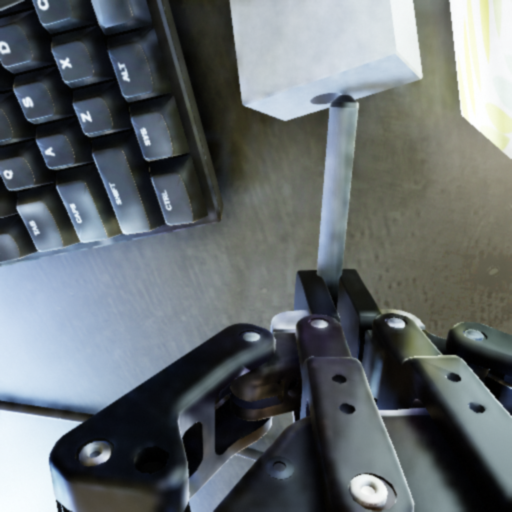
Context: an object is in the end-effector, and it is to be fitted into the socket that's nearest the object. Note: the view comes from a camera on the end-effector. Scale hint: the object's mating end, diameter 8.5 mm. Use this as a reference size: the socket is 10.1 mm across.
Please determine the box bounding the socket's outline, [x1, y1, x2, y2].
[310, 92, 342, 104]
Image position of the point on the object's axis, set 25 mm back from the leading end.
[337, 177]
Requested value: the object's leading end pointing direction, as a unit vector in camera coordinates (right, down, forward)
[0.03, -0.94, -0.34]
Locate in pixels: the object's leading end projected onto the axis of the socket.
[326, 103]
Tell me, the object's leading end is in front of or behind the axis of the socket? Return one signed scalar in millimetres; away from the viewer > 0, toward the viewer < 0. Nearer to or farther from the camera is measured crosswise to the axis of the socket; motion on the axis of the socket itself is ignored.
-5.5
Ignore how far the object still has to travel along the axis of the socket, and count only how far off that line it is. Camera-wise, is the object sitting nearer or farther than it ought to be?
nearer
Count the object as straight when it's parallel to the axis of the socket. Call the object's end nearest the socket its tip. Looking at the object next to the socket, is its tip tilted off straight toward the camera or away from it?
Its tip is tilted off toward the camera.
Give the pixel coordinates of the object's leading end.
[345, 94]
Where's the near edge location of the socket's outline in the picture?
[325, 93]
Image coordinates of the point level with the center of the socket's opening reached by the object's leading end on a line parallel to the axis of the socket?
[344, 89]
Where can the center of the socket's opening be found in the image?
[326, 98]
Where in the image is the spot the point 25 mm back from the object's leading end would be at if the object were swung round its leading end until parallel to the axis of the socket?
[355, 177]
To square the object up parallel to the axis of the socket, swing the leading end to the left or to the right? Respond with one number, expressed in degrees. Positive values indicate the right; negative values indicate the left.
-12
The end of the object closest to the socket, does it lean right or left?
It leans right.
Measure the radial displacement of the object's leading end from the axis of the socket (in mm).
8.0
